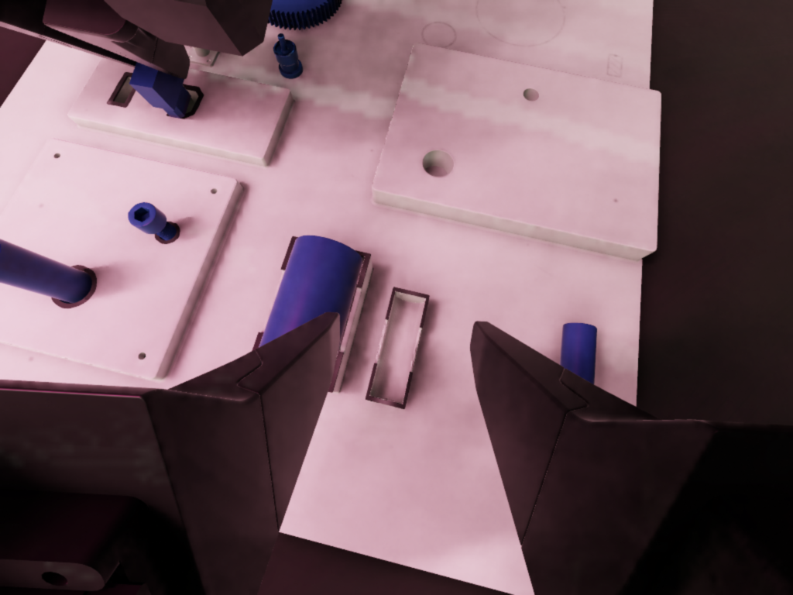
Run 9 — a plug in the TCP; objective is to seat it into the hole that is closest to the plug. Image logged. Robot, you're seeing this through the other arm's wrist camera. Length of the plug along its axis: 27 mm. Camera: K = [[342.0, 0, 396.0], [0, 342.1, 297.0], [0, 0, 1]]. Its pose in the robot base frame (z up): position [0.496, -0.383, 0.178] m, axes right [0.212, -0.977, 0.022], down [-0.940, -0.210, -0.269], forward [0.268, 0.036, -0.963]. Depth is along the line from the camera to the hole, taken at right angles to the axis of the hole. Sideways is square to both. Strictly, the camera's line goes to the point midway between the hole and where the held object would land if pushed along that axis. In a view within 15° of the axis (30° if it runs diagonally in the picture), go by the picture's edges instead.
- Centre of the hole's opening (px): (186, 101)
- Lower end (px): (181, 104)
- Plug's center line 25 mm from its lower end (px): (149, 69)
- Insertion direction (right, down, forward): [-0.02, 0.27, 0.96]
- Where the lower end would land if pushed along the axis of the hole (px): (183, 107)
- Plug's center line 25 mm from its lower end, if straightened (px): (152, 64)
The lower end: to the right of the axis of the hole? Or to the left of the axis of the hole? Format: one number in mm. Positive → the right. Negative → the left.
-3
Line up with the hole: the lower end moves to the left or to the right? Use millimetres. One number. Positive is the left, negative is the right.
-3
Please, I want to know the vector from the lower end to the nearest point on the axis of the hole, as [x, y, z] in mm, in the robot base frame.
[4.3, -0.1, 0.0]
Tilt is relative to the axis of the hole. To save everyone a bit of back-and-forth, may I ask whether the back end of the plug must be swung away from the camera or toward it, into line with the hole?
Away
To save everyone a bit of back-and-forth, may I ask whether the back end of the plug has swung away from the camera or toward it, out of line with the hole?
Toward
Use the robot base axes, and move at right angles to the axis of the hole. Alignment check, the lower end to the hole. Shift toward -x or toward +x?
+x
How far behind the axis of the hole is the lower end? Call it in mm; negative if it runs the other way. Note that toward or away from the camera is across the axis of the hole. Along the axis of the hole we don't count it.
-3
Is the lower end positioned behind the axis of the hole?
No
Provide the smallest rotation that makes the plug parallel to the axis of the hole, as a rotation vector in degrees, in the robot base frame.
[1, 7, 0]
